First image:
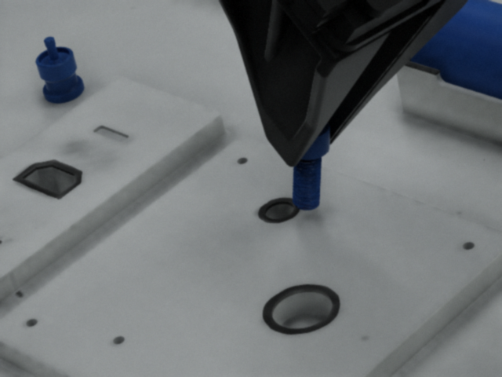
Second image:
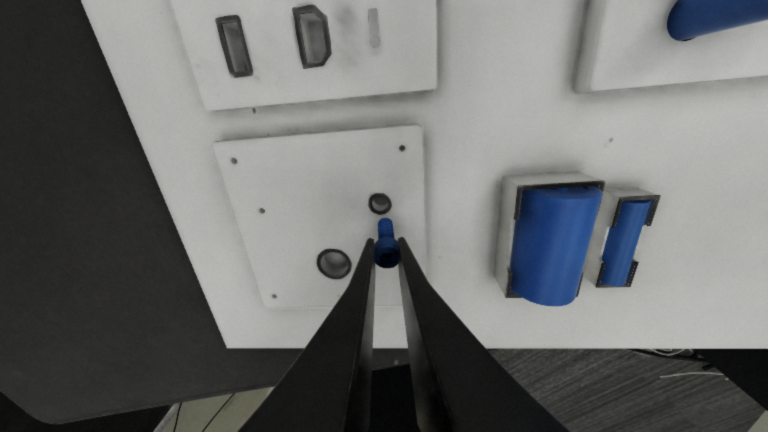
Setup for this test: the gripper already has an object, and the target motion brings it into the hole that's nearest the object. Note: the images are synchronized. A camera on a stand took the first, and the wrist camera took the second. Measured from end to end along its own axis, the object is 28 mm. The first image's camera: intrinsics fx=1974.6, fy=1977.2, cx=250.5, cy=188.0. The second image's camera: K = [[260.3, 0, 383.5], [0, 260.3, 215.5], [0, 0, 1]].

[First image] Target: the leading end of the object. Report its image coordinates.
[306, 202]
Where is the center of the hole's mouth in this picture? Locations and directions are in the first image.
[279, 210]
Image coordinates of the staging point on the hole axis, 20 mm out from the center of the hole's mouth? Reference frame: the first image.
[266, 155]
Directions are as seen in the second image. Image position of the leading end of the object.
[385, 223]
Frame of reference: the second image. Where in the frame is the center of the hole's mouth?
[379, 204]
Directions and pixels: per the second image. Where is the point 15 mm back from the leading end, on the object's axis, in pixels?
[385, 239]
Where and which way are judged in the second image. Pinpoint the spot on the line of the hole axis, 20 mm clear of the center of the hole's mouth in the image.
[376, 218]
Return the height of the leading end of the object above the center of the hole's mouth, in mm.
5
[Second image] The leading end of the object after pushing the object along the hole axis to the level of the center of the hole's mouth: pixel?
[385, 220]
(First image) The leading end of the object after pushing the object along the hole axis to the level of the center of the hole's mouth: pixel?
[308, 215]
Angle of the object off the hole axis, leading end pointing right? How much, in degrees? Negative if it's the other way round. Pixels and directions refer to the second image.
-7
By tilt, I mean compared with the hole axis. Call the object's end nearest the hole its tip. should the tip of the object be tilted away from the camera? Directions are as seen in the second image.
yes
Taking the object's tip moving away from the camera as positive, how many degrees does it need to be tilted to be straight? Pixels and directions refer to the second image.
8°
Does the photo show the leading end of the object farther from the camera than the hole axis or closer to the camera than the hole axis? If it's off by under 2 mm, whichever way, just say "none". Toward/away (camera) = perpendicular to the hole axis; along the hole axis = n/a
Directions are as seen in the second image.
Farther
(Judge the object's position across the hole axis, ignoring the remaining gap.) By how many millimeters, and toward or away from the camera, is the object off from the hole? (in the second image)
9 mm away from the camera.
